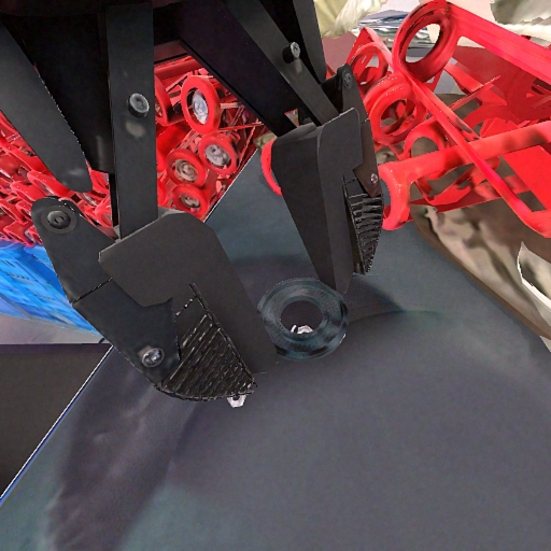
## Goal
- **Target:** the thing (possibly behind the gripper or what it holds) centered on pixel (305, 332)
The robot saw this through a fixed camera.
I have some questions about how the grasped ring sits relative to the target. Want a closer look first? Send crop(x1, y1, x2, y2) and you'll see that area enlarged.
crop(210, 250, 360, 400)
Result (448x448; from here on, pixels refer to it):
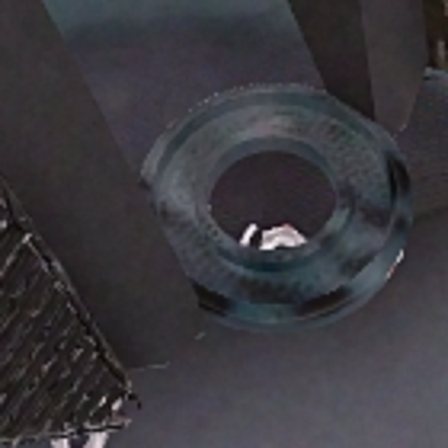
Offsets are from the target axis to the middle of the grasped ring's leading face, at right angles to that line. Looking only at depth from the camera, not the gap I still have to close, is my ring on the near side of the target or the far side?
It's on the near side.
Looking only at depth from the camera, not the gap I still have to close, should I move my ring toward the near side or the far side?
Toward the far side.
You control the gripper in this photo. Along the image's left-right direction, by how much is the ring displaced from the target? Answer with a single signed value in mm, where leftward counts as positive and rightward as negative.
+2.6 mm
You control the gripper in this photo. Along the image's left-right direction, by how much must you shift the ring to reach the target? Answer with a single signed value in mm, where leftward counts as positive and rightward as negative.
-2.6 mm
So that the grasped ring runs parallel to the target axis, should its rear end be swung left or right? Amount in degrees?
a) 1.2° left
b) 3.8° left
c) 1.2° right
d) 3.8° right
d
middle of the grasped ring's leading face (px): [272, 203]
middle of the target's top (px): [284, 245]
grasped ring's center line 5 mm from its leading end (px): [270, 189]
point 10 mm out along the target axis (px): [285, 222]
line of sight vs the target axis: 26.2°
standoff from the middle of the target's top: 19.7 mm
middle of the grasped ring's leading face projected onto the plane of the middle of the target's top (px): [270, 252]
